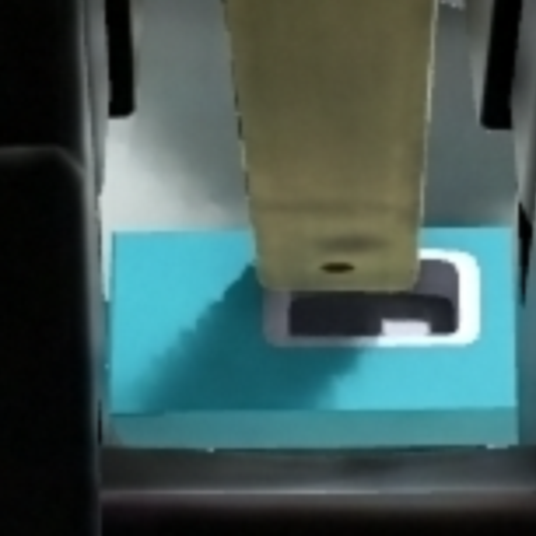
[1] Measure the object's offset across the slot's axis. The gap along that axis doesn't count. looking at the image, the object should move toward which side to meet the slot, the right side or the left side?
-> the right side
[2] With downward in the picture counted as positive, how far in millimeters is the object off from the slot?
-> -3.8 mm
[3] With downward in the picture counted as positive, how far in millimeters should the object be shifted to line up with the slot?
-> +3.8 mm
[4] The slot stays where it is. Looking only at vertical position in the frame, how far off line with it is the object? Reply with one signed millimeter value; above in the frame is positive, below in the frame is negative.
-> +3.8 mm
